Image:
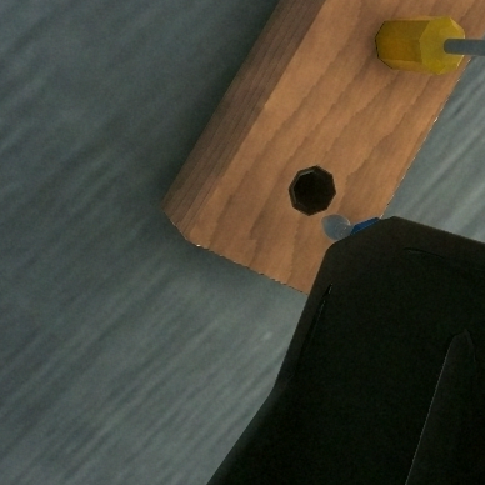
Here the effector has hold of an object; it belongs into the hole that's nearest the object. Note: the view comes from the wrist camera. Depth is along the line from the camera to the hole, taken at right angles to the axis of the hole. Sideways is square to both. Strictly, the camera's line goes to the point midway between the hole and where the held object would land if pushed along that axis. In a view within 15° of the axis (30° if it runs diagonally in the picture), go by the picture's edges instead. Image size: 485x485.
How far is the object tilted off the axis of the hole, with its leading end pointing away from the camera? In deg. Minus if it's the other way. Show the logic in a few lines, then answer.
If it were straight, the object would be seen about 28° from end-on
It's seen about 28° from end-on
Its back end leans 28 - 28 = 0°
Final answer: 0

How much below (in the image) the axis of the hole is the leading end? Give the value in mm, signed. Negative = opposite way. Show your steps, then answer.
Leading end at [325, 220], hole at [312, 191]
Gap along the axis ≈ 7.4 mm
Pushed straight in, it lands at [309, 210]
Its miss has a component of 18.8 px toward the bottom of the picture
Scale that way ≈ 5.38 px/mm
Offset = 18.8 / 5.38 = 3.5 mm
Final answer: 3.5

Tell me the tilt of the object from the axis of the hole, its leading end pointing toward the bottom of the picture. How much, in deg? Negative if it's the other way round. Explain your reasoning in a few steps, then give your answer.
Leading end at [325, 220]
10 mm back along its center line: [350, 235]
If it were straight, that would be at [349, 235]
The difference has a component of 0.8 px toward the top of the picture
At about 6.08 px/mm, that's 0.8 / 6.08 = 0.1 mm
Its back end leans asin(0.1 / 10) = 1° that way, so its leading end points toward the bottom of the picture
Final answer: 1

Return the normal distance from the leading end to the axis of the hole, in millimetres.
3.8 mm
